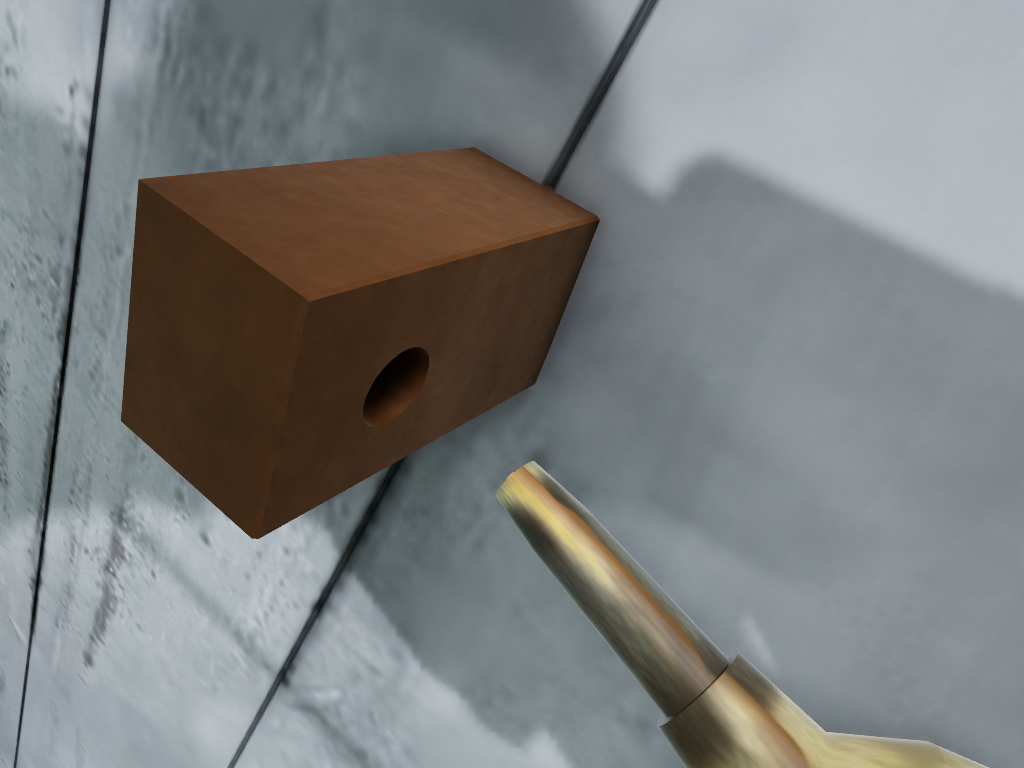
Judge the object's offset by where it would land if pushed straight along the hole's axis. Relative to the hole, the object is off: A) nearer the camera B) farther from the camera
B
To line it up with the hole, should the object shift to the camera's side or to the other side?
the camera's side
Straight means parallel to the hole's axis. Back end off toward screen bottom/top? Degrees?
Toward screen bottom, 13°
